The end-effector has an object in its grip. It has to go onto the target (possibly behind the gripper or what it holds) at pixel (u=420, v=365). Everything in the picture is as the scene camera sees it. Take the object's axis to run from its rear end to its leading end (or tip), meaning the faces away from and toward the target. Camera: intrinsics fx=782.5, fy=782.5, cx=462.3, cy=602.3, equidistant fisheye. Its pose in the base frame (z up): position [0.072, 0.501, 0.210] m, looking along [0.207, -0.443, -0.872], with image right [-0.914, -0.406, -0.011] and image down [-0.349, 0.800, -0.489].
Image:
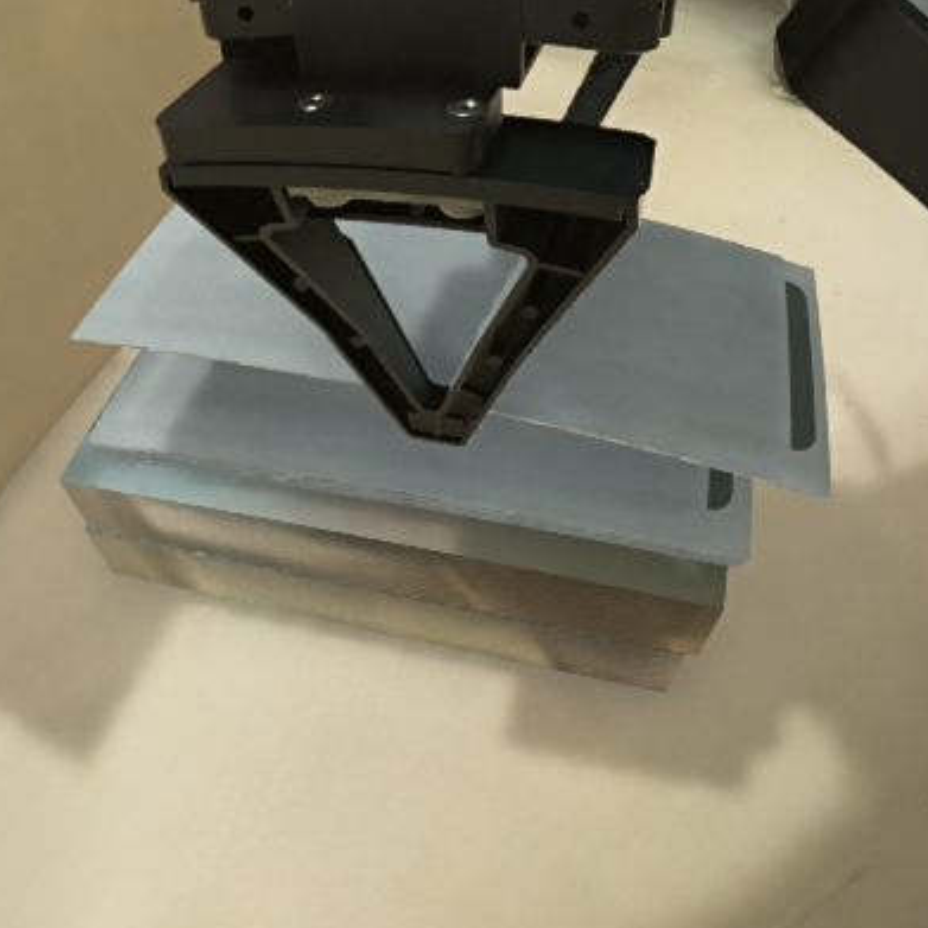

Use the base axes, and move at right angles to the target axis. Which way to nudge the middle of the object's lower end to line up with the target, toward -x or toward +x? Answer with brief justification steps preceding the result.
Move to the right ≈ -13.6 mm, along [-0.90, -0.44, 0.00]
Move away from the viewer ≈ 4.1 mm, along [0.44, -0.90, 0.00]
x: -13.6 × -0.9 + 4.1 × 0.44 = 14.0 mm
=> +x
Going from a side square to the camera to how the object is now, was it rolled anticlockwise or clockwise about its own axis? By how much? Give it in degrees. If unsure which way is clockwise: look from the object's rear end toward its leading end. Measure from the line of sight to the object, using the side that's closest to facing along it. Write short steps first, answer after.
Across its leading end, its midline runs from (151, 236) to (823, 368)
Square to the camera, that would run from (124, 276) to (813, 322)
So it's rolled about 11° clockwise
=> 11° clockwise
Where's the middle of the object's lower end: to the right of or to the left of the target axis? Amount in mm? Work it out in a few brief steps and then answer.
Leading end at (470, 278), target at (420, 365)
Gap along the axis ≈ 32.5 mm
Pushed straight on, it lands at (471, 373)
Its miss has a component of 50.0 px to the right
Scale that way ≈ 3.68 px/mm
Offset = 50.0 / 3.68 = 13.6 mm
=> 13.6 mm right
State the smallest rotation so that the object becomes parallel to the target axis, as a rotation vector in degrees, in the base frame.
[0, 4, 0]
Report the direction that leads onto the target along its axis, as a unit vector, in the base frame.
[0.00, 0.00, -1.00]
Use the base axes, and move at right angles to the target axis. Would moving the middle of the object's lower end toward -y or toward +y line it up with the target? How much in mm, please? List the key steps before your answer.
Move to the right ≈ -13.6 mm, along [-0.90, -0.44, 0.00]
Move away from the viewer ≈ 4.1 mm, along [0.44, -0.90, 0.00]
y: -13.6 × -0.44 + 4.1 × -0.9 = 2.3 mm
=> 2.3 mm +y
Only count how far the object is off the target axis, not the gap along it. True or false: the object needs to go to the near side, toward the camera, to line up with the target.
False
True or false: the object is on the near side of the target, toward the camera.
True
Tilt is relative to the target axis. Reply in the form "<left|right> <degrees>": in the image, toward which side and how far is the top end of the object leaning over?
right 3
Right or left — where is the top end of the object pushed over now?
It is pushed over to the right.
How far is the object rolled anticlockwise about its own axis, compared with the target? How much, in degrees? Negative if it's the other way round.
-1
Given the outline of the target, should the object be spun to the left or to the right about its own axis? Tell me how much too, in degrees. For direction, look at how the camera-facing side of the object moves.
1° right
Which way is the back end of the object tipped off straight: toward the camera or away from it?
The back end is tipped toward the camera.
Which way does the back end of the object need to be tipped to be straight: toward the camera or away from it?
The back end needs to be tipped away from the camera.
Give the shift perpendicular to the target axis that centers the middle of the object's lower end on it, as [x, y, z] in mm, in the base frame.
[14.0, 2.3, 0.0]
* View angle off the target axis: 47°
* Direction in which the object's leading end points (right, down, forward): [-0.05, 0.46, 0.89]
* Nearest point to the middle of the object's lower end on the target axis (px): (414, 271)
